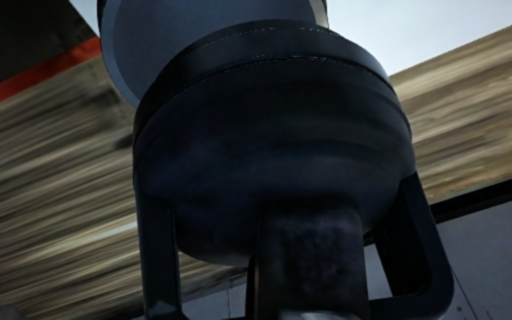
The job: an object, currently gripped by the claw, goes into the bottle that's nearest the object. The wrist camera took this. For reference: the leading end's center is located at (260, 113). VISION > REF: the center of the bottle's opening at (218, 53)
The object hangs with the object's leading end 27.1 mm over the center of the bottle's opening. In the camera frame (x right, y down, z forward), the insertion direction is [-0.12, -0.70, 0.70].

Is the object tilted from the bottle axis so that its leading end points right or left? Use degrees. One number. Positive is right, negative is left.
-1.0

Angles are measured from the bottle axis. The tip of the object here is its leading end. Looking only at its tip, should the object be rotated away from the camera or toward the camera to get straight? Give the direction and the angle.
Away from the camera, 10.2°

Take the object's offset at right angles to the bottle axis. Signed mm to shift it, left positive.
11 mm

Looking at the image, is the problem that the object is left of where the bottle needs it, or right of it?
It's right of it.

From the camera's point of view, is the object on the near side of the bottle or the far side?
The far side.

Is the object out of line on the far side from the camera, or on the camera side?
On the far side from the camera, 7 mm.

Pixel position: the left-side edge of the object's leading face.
(151, 131)

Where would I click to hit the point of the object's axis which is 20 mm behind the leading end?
(272, 165)

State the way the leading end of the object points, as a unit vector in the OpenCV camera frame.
[-0.15, -0.81, 0.57]

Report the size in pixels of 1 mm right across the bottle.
2.9

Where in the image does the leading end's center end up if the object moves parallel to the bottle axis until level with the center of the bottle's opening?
(251, 66)
